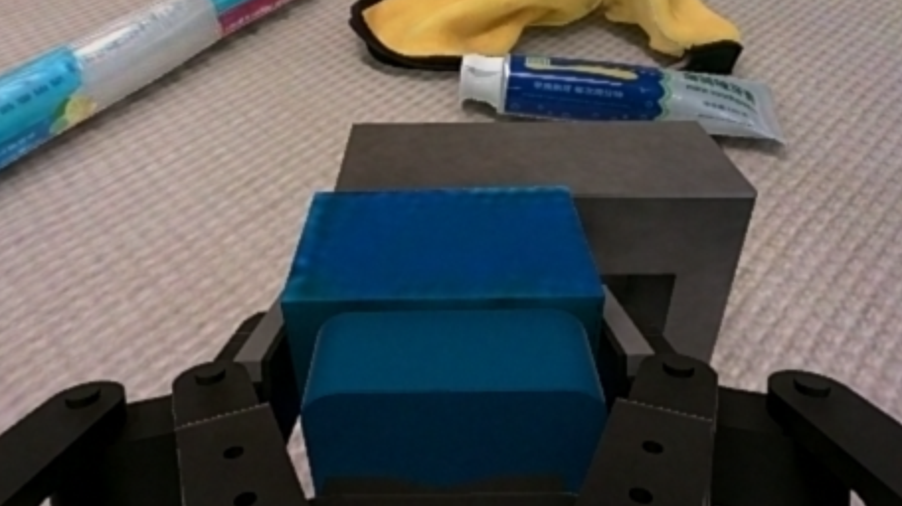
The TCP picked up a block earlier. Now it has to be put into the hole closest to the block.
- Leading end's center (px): x=443, y=287
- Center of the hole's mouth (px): x=549, y=359
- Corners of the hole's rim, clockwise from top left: x=440, y=274, x=676, y=273, x=641, y=432, x=441, y=432
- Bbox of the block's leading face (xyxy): [314, 186, 568, 371]
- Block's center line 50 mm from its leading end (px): x=445, y=463
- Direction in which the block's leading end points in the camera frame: [0.01, -0.47, 0.88]
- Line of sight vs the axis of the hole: 48.9°
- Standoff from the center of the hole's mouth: 4.1 mm
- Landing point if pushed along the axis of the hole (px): x=443, y=277

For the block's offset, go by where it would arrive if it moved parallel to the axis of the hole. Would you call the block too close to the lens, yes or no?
Yes

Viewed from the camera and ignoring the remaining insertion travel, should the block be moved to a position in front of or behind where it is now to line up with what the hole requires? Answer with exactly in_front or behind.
behind

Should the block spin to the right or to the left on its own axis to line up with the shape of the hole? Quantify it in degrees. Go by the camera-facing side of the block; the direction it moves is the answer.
Right, 1.0°
